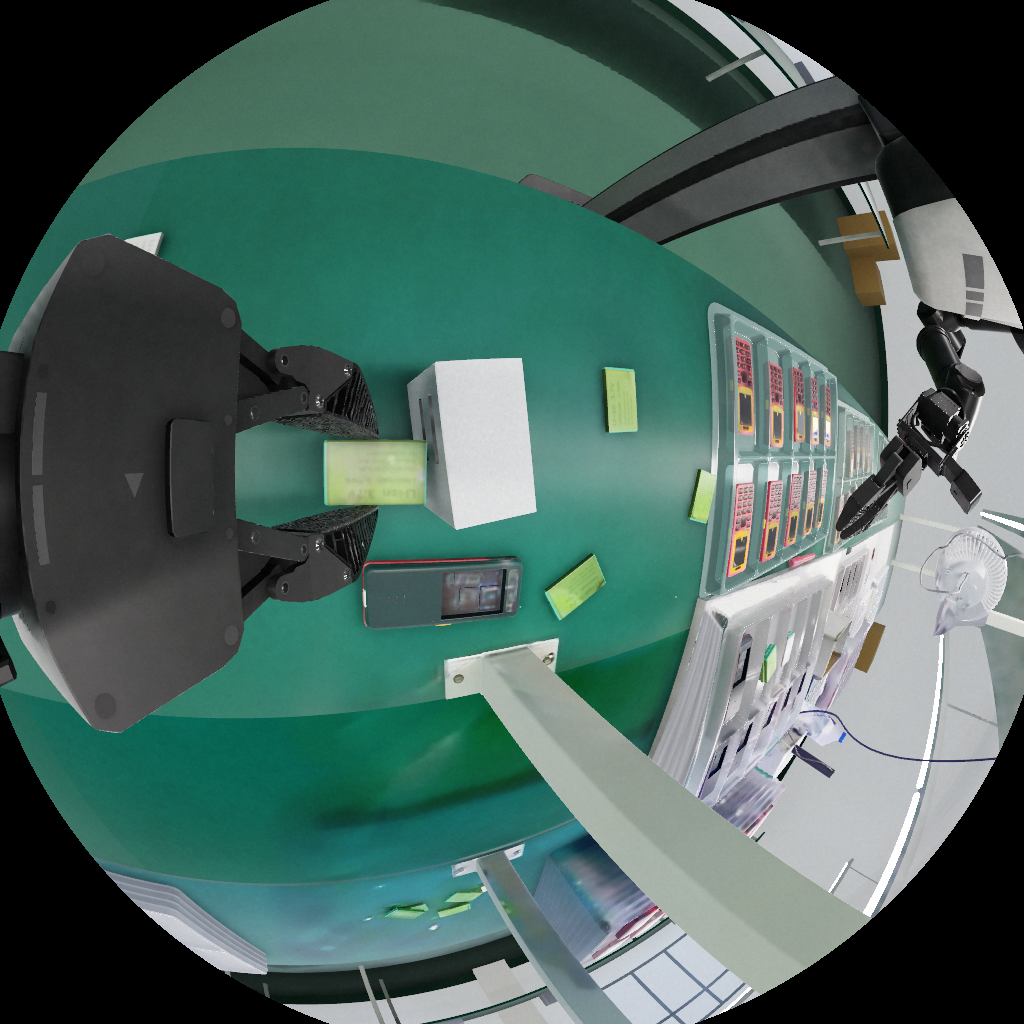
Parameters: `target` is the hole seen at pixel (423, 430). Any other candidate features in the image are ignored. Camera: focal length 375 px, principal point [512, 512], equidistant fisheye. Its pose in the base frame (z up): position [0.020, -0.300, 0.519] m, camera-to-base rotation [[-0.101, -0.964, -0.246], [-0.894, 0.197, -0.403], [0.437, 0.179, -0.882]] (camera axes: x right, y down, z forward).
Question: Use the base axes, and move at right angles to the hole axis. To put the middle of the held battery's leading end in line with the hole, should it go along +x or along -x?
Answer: +x

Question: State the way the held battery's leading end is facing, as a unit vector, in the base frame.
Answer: [-0.16, -0.98, 0.13]

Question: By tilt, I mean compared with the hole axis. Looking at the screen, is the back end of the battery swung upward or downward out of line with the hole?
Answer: upward

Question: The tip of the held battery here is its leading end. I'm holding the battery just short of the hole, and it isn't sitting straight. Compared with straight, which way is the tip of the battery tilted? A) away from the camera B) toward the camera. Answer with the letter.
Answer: B

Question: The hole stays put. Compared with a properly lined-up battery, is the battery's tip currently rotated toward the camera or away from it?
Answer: The tip is rotated 7° toward the camera.

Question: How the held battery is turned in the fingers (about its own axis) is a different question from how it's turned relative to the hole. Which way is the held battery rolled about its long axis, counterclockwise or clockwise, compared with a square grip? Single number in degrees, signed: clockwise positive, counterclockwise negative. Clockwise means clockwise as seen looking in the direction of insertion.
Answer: 5

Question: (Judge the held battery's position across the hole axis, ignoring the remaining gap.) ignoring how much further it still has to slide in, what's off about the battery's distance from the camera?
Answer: it's too close

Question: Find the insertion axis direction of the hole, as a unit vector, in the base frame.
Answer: [0.00, -1.00, 0.00]

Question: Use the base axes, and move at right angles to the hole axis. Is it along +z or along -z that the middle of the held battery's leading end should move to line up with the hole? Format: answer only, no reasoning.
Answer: -z

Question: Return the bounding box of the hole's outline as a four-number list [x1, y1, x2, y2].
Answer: [418, 398, 429, 462]

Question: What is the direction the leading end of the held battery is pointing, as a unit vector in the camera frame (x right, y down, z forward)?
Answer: [0.95, -0.01, 0.32]

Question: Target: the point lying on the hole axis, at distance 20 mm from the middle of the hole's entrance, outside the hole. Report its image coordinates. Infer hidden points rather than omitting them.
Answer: [389, 435]

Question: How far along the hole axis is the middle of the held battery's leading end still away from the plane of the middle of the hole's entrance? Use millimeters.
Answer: 4.6 mm

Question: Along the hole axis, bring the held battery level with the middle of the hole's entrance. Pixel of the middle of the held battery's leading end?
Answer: [434, 470]

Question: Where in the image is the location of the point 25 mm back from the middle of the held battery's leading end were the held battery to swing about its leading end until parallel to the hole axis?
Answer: [381, 480]
